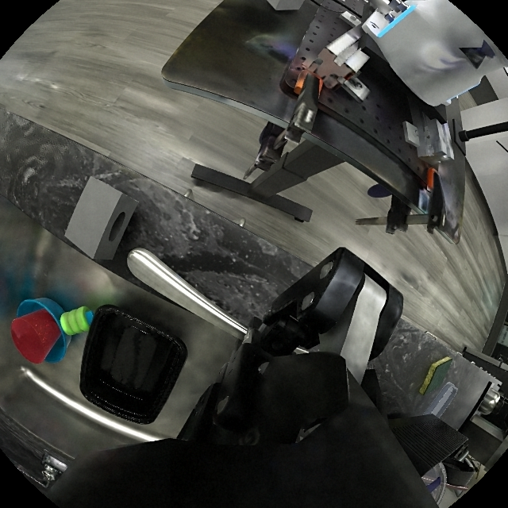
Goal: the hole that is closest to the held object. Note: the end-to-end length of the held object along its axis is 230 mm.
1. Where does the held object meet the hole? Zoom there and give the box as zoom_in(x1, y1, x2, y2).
zoom_in(100, 160, 260, 320)
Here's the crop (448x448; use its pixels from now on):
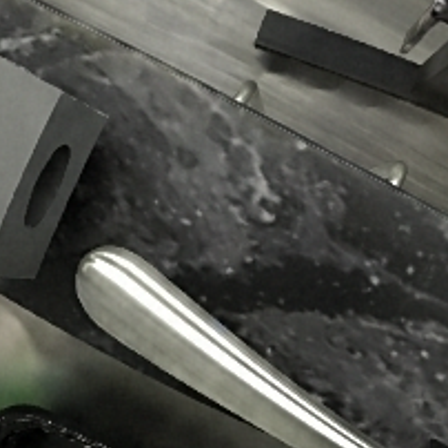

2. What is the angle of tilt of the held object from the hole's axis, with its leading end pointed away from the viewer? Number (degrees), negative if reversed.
-7

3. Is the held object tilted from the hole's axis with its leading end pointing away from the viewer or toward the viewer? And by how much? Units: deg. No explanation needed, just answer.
toward, 7 degrees

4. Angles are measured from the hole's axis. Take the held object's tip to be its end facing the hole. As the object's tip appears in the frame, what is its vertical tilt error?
Tip tilted up

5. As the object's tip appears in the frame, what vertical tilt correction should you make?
Tip tilted down

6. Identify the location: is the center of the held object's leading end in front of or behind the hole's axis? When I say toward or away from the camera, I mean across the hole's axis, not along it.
behind
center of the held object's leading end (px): (81, 261)
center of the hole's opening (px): (47, 186)
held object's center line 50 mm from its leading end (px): (239, 379)
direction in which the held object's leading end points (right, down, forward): [-0.83, -0.55, -0.06]
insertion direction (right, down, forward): [-0.89, -0.45, 0.03]
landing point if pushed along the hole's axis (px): (46, 238)
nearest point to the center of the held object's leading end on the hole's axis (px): (83, 209)
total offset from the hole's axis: 15.9 mm
